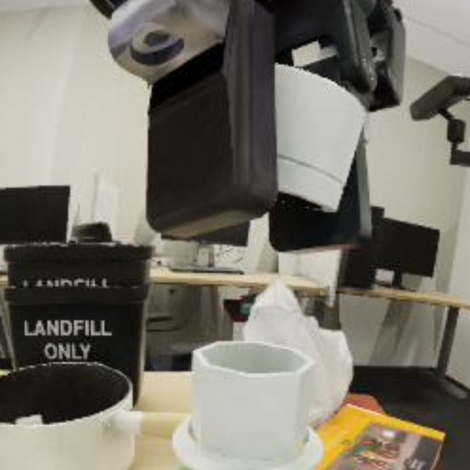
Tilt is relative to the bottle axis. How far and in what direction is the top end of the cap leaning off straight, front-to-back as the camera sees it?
2° toward the camera

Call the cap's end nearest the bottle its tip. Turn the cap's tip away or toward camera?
toward

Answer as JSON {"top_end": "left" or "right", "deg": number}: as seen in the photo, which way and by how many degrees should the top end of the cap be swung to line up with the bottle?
{"top_end": "left", "deg": 9}

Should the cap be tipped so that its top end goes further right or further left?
left

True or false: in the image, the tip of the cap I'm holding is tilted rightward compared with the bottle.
False

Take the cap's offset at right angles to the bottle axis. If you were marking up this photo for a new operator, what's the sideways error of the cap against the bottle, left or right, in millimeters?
Left, 2 mm

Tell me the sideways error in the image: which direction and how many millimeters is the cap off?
Left, 2 mm
